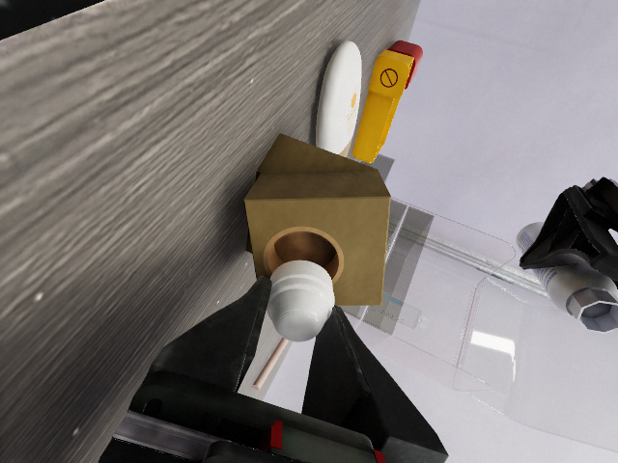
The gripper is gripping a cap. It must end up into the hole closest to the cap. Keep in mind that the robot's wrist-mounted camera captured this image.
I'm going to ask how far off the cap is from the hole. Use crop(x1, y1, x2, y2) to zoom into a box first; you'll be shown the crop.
crop(200, 190, 390, 380)
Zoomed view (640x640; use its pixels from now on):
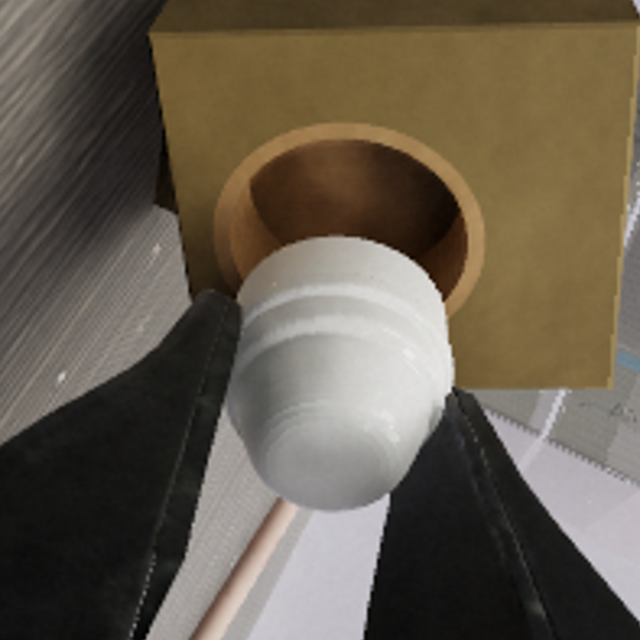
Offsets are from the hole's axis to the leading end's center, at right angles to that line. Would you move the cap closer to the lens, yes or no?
Yes
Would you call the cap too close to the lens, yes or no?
No
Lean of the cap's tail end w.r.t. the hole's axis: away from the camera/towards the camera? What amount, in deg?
0.6° away
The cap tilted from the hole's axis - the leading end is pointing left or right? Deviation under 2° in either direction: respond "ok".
ok
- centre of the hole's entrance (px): (348, 243)
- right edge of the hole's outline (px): (466, 259)
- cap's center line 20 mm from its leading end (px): (331, 412)
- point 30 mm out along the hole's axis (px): (331, 374)
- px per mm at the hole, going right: 6.5
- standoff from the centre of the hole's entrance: 2 mm
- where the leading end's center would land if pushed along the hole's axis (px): (340, 316)
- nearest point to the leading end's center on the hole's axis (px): (347, 250)
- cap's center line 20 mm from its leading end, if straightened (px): (328, 411)
